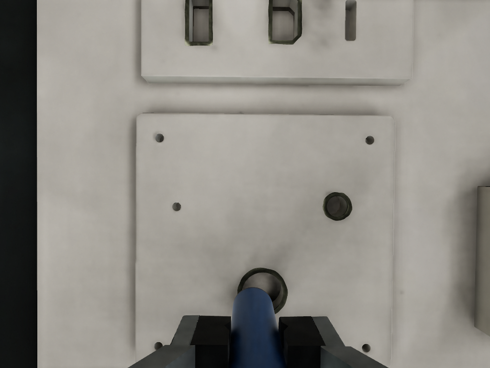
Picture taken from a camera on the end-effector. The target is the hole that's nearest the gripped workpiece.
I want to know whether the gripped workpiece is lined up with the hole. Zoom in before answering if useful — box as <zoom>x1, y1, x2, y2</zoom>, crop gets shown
<zoom>190, 208, 350, 368</zoom>
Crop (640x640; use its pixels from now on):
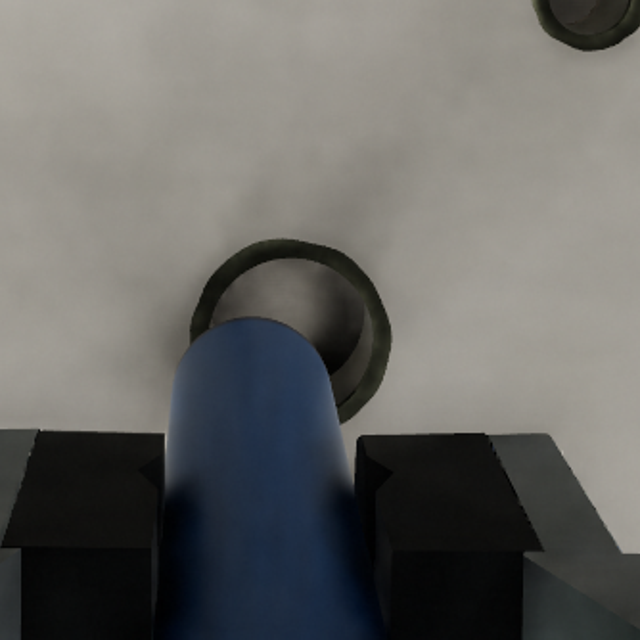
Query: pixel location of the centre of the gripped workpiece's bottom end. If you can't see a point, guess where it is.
(251, 393)
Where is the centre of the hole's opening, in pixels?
(291, 340)
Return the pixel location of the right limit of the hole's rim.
(374, 331)
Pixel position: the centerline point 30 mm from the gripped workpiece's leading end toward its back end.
(264, 584)
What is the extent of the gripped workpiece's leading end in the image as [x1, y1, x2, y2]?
[171, 314, 330, 472]
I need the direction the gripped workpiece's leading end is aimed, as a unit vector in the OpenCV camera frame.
[0.00, -0.01, 1.00]
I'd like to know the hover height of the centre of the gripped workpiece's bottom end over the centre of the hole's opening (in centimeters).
0.79 cm
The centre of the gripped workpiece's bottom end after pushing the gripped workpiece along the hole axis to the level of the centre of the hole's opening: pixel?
(249, 359)
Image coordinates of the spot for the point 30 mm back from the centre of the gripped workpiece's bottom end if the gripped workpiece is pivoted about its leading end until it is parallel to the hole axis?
(263, 588)
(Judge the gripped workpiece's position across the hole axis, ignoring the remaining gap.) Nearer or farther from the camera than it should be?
farther
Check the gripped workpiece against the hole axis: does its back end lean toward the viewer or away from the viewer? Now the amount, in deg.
Toward, 0.5°
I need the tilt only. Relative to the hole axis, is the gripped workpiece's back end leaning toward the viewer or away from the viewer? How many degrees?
Toward, 0.5°
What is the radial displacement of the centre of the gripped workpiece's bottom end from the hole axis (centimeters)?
0.50 cm
